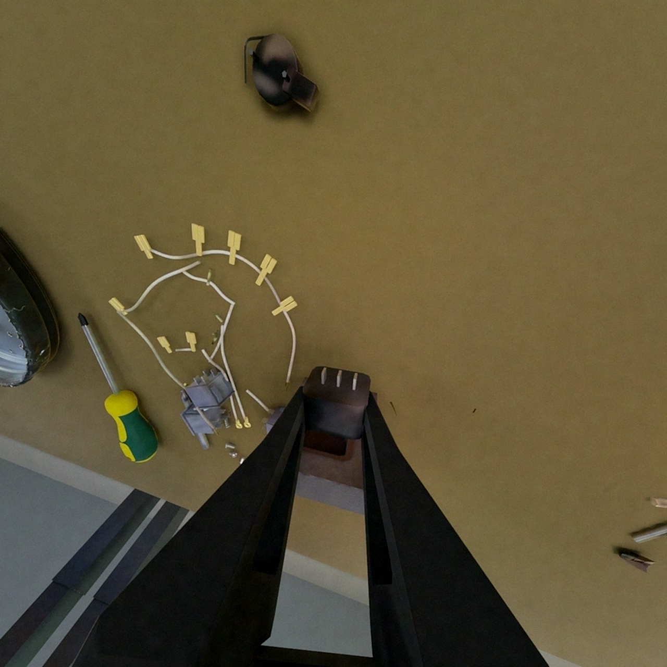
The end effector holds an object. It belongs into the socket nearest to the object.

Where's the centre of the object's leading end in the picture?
(336, 416)

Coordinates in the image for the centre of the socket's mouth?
(325, 433)

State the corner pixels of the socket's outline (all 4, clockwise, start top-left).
(307, 413), (351, 423), (346, 457), (295, 444)

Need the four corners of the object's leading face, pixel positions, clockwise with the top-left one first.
(315, 395), (367, 405), (362, 442), (301, 427)

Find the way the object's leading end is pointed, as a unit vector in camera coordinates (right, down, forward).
[-0.02, 0.87, 0.50]

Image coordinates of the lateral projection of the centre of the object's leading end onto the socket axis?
(331, 392)

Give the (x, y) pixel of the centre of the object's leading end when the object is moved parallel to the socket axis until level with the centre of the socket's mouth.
(328, 457)

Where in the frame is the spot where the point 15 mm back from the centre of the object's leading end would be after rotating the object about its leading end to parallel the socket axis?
(340, 394)

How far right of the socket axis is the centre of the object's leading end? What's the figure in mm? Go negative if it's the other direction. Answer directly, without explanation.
4.7

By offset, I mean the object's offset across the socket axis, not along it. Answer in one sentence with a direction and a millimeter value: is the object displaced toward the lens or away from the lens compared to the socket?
It is displaced 14.7 mm toward the lens.

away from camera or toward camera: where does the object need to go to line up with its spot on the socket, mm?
away from camera, 14.7 mm

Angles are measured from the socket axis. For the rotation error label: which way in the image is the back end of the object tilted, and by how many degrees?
Left, 6°

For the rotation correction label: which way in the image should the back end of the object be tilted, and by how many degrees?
Right, 6°

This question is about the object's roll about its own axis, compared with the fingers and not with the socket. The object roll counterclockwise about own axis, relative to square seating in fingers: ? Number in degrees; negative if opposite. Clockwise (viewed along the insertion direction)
-11

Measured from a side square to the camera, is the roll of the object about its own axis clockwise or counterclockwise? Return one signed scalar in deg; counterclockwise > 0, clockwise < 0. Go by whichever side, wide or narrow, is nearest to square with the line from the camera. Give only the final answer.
-11

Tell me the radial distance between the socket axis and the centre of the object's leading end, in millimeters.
15.4
